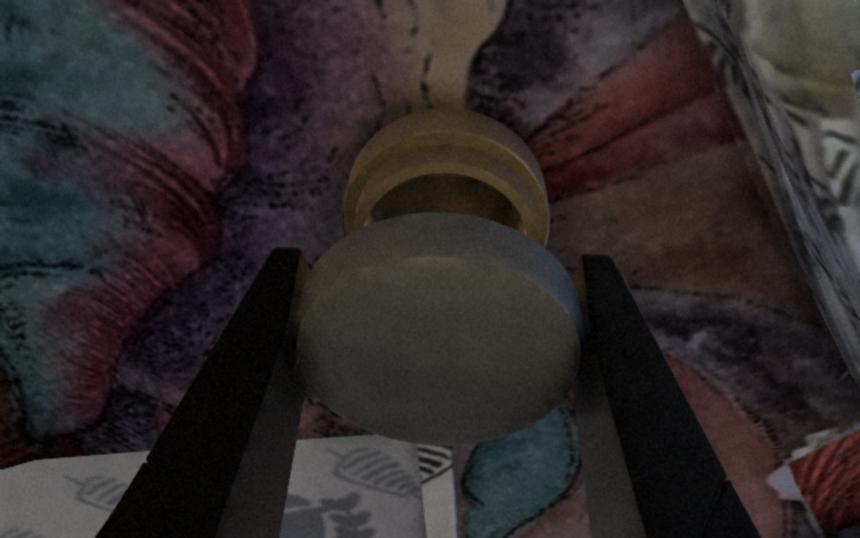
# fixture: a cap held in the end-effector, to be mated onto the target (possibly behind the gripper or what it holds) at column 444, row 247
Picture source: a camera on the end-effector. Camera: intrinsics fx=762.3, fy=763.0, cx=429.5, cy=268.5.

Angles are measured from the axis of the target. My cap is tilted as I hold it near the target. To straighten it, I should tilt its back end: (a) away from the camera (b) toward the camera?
b

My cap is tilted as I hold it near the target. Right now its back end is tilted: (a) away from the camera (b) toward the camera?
a

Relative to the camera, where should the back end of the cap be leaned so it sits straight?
Toward the camera

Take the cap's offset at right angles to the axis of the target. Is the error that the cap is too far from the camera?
No
